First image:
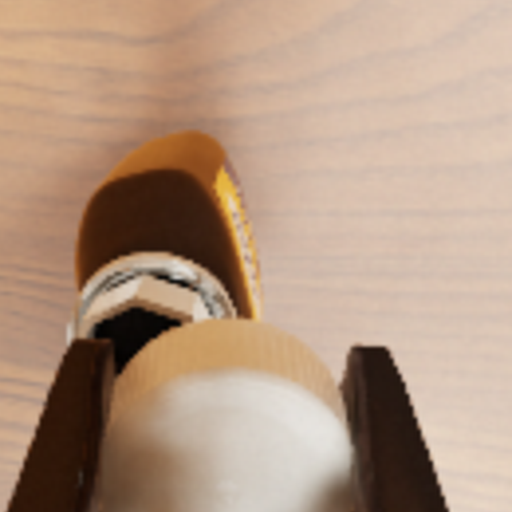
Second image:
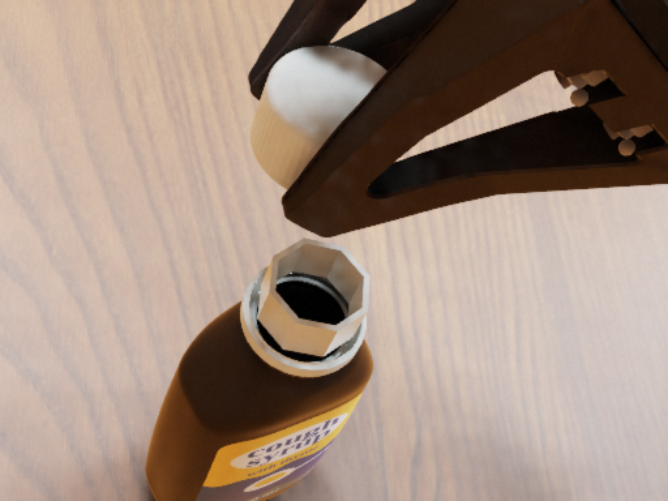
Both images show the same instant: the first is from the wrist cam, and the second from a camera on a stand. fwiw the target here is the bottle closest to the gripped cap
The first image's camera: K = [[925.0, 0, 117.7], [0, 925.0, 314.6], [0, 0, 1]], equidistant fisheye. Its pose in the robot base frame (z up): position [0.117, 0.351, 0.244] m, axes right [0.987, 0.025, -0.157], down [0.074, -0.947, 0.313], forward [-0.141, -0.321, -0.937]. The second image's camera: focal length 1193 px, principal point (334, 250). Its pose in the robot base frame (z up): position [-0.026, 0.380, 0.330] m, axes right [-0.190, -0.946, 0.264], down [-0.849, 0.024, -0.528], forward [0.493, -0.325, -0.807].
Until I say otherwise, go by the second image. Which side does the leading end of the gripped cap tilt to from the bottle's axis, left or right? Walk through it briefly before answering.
Leading end at (320, 146)
10 mm back along its center line: (332, 114)
If it were straight, that would be at (332, 116)
The difference has a component of 1.5 px left
At about 4.98 px/mm, that's 1.5 / 4.98 = 0.3 mm
Its rear end leans asin(0.3 / 10) = 2° that way, so its leading end points right
Answer: right
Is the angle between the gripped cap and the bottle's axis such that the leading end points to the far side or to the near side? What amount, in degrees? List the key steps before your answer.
Leading end at (320, 146)
10 mm back along its center line: (332, 114)
If it were straight, that would be at (332, 116)
The difference has a component of 2.0 px to the far side
At about 3.72 px/mm, that's 2.0 / 3.72 = 0.5 mm
Its rear end leans asin(0.5 / 10) = 3° that way, so its leading end points to the near side
Answer: near side, 3 degrees
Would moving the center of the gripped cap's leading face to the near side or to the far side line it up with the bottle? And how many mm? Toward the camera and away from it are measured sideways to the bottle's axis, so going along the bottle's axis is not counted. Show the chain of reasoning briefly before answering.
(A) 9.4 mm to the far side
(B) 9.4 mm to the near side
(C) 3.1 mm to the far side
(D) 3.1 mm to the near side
The second image: leading end at (320, 146), bottle at (320, 283)
The first image: leading end at (225, 430), bottle at (141, 369)
Let g be the gap along the axis, d the offset away from the second image's camera, and s the offset to the right in the second image
s ≈ -12.5 mm
In the second image it looks 25.4 mm out along the axis: 0.57 g + 0.82 d + 0.03 s = 25.4
In the first image it looks 12.4 mm across the axis (right is positive): 0.97 d - 0.26 s = 12.4
Solving: g = 31.6 mm, d = 9.4 mm
Answer: B
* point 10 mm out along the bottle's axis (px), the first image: (132, 394)
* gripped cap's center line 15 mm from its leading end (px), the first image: (226, 490)
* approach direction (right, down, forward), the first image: [0.16, -0.31, 0.94]
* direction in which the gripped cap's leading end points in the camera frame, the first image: [0.10, -0.32, 0.94]
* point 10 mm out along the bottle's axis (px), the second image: (332, 260)
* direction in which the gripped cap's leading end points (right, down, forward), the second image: [-0.25, 0.58, 0.77]
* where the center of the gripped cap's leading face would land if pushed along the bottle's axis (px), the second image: (284, 229)
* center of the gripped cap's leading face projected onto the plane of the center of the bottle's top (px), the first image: (235, 343)
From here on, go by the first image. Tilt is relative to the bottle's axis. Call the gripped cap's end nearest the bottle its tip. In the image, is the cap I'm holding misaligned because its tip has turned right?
No
